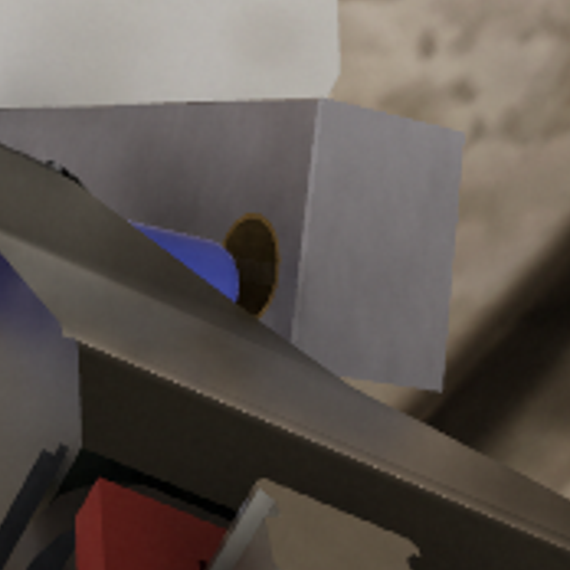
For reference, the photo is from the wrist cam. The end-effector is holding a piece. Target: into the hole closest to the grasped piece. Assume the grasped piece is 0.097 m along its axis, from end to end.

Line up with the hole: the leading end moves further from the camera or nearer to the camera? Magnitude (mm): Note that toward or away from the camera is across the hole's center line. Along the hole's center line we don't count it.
3.7 mm further
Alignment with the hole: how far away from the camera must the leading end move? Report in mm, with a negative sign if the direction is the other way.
3.7
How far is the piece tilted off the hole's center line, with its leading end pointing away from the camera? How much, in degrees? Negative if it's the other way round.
2.0
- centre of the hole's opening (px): (247, 268)
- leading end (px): (222, 288)
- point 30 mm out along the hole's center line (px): (18, 226)
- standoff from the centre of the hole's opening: 5.6 mm
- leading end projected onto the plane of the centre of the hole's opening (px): (263, 296)
